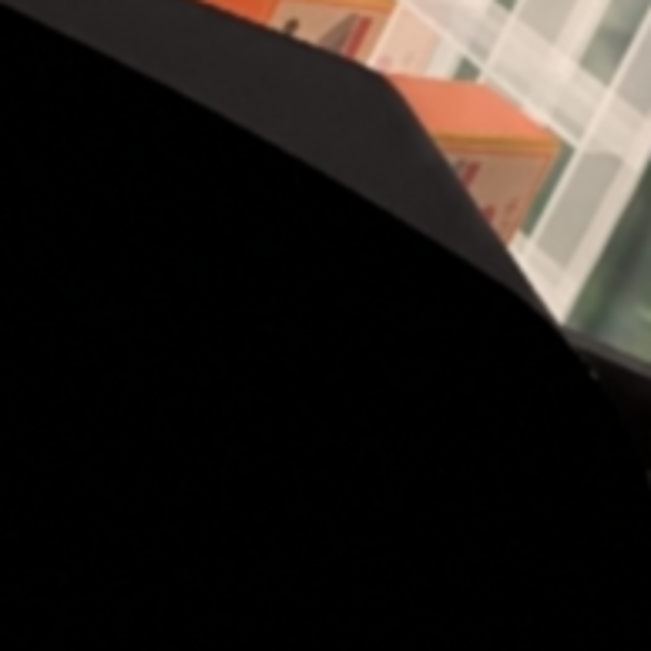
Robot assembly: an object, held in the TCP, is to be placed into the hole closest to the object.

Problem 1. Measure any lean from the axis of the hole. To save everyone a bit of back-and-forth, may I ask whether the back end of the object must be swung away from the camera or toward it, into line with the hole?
Away
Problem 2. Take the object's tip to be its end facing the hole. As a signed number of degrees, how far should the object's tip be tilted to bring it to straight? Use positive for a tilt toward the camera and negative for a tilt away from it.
+4°
